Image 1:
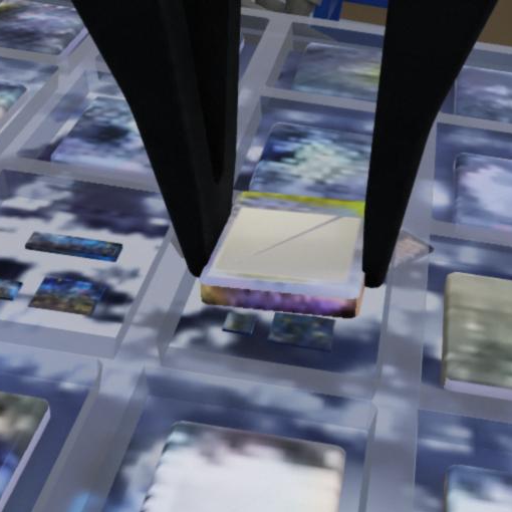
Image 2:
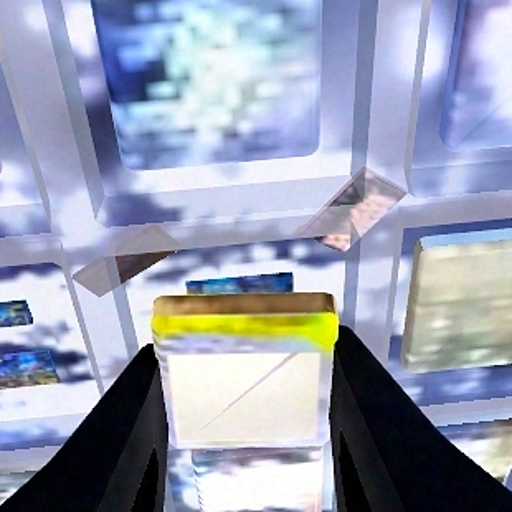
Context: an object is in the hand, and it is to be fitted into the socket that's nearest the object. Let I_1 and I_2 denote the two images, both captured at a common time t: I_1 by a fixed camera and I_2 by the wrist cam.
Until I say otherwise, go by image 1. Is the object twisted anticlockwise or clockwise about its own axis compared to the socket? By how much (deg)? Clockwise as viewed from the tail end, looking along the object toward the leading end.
Clockwise, 1°
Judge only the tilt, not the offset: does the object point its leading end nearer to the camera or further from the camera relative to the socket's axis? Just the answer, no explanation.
Nearer
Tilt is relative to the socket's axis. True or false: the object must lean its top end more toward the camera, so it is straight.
True
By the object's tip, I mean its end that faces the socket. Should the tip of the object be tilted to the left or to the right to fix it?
The tip should be tilted to the left.
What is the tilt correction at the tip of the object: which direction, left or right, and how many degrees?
Left, 4°
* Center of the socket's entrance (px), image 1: (288, 280)
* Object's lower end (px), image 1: (293, 264)
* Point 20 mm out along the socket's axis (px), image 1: (298, 178)
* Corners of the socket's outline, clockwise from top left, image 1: (214, 201), (398, 229), (381, 379), (153, 343)
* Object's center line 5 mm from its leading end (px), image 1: (294, 238)
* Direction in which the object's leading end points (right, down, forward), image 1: [-0.02, 0.78, 0.62]
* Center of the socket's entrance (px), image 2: (242, 345)
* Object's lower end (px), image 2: (247, 360)
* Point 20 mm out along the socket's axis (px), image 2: (253, 469)
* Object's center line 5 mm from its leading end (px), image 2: (247, 388)
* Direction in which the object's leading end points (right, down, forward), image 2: [0.00, -0.56, 0.83]
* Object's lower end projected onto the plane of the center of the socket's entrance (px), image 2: (245, 343)
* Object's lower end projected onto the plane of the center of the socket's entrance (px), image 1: (292, 279)
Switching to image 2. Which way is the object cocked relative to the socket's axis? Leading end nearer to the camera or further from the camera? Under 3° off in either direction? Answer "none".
none
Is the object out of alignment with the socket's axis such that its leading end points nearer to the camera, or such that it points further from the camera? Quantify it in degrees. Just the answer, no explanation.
Further, 2°
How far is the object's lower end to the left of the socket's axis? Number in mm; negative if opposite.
-0.6
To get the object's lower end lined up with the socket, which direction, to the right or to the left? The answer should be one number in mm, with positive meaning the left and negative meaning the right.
0.6
